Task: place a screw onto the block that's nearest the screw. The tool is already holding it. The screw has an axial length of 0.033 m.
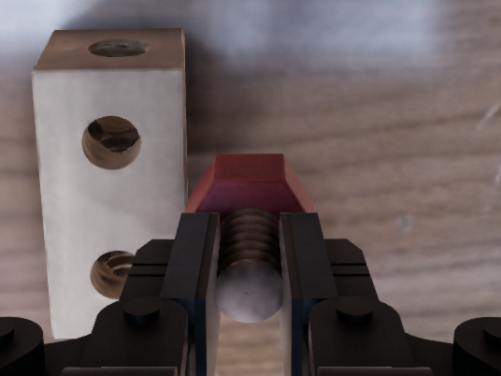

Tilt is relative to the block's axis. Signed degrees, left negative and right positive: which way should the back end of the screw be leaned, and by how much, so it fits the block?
+4°
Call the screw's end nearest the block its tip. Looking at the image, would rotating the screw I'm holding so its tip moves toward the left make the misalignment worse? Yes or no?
No
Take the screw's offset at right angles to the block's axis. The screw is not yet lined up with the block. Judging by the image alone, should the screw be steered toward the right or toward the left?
Toward the left
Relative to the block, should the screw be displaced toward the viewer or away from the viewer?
Away from the viewer
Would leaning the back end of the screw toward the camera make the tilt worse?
No
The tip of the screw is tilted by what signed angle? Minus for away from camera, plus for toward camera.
+2°
